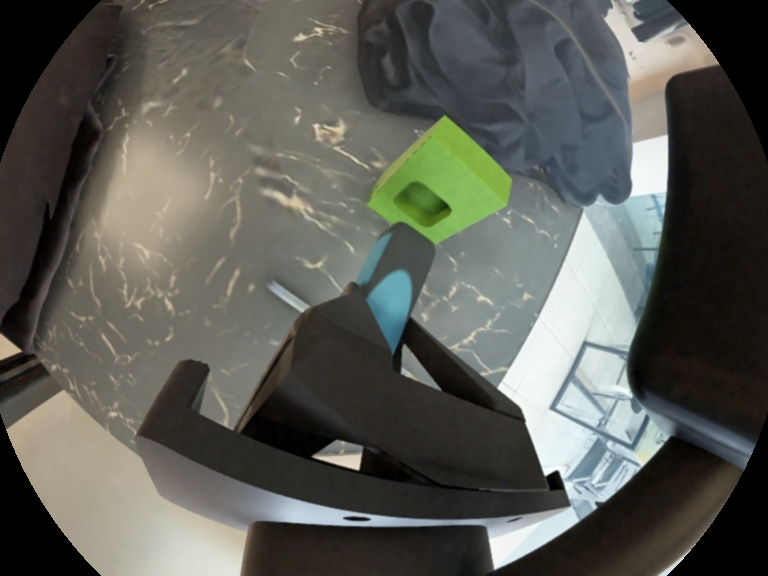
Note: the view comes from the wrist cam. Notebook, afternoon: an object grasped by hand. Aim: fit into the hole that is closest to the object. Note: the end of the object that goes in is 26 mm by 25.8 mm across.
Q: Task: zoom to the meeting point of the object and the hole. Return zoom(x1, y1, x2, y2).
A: zoom(300, 140, 510, 350)
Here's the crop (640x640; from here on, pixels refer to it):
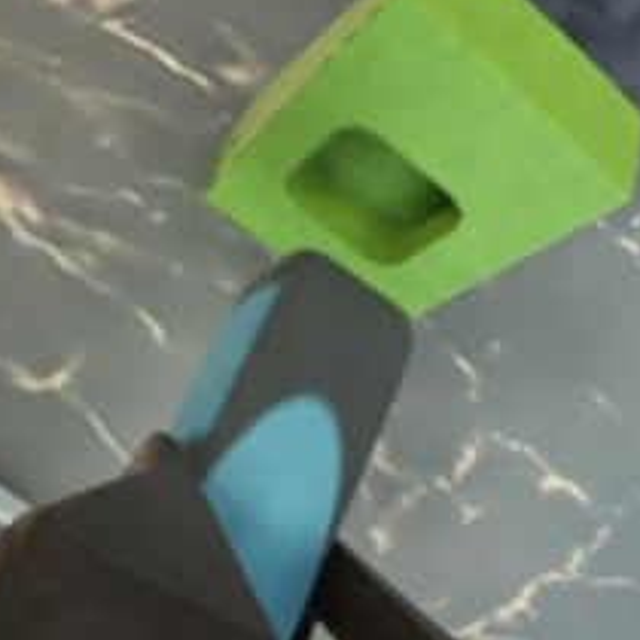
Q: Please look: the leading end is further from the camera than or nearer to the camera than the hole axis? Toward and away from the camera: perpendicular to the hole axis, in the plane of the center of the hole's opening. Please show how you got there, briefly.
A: Leading end at (336,293), hole at (370,200)
Gap along the axis ≈ 17.7 mm
Pushed straight in, it lands at (371,222)
Its miss has a component of 18.6 px further from the camera
Scale that way ≈ 3.75 px/mm
Offset = 18.6 / 3.75 = 5.0 mm
So: further
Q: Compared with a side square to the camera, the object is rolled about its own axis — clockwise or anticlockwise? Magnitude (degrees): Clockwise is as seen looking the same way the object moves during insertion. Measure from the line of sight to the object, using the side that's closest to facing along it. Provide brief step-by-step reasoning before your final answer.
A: Across its leading end, its midline runs from (280,255) to (389,330)
Square to the camera, that would run from (273,264) to (398,322)
So it's rolled about 20° clockwise
So: 20° clockwise
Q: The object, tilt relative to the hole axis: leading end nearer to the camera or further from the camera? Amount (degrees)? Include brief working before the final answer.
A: If it were straight, the object would be seen about 54° from end-on
It's seen about 61° from end-on
Its rear end leans 61 - 54 = 7° further from the camera, so its leading end points nearer to the camera
So: 7° nearer
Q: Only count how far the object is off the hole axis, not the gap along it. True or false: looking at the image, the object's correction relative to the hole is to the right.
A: False
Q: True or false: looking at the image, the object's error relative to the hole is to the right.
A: True
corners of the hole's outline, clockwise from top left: (272,187), (352,113), (475,217), (384,274)
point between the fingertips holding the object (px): (220,507)
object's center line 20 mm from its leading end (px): (288,394)
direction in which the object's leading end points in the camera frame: [0.41, -0.87, 0.29]
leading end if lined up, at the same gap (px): (333,272)
